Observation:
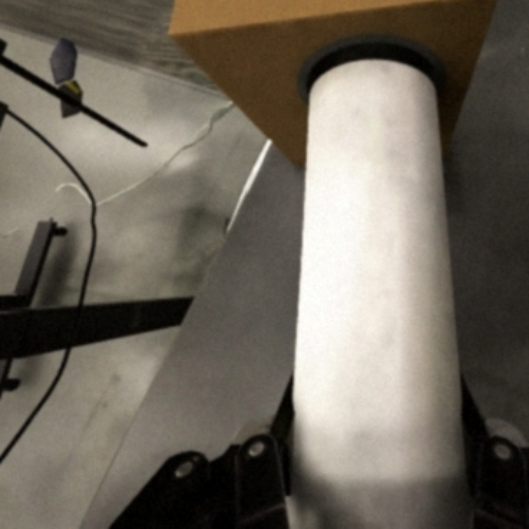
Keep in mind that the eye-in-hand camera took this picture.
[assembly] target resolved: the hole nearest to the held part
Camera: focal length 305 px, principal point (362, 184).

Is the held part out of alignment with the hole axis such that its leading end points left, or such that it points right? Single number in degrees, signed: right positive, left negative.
1
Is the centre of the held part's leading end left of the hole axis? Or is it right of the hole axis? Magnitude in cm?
0.05 cm right
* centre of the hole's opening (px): (371, 90)
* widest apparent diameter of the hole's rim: 131 px
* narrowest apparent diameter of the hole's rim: 80 px
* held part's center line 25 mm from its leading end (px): (372, 145)
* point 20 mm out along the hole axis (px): (372, 123)
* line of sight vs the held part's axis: 57°
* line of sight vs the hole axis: 55°
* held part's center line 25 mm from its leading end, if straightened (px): (374, 145)
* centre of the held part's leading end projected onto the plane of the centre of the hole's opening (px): (371, 87)
